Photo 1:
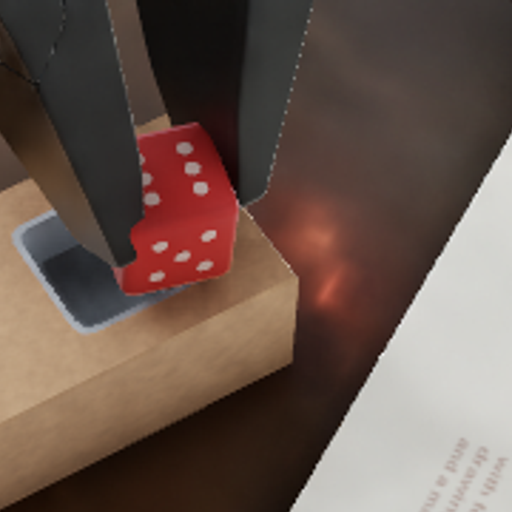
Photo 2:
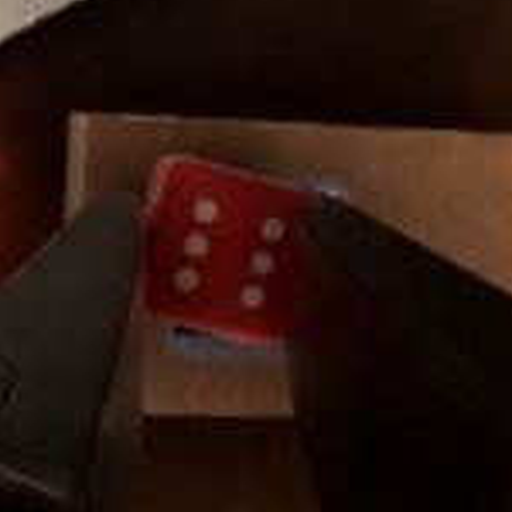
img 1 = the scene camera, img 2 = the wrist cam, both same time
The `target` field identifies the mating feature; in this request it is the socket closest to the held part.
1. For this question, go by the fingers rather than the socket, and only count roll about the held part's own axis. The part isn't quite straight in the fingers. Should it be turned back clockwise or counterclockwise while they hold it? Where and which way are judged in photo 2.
It should be turned back counterclockwise, 17 degrees.

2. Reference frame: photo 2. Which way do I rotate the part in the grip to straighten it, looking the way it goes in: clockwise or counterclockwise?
counterclockwise

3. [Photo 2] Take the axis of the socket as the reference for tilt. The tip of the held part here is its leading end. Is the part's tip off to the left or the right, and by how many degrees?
The right, 3°

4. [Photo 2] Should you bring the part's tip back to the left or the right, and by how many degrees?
The left, 3°

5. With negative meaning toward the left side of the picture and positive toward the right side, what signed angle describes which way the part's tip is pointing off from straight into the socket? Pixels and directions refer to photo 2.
+3°

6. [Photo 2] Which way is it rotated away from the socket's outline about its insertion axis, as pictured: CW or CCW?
CW

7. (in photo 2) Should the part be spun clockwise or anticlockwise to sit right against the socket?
anticlockwise

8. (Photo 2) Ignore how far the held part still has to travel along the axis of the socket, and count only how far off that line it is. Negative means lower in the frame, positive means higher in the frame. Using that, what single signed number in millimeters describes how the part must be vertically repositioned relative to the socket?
-3.1 mm

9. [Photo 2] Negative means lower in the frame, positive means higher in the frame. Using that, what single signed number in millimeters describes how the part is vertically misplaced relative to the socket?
+3.1 mm

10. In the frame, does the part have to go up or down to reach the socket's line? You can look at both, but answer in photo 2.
It has to go down in the frame.

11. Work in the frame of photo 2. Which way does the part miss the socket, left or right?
left

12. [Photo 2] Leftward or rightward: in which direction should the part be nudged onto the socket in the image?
Rightward

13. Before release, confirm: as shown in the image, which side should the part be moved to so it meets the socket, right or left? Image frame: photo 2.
Right
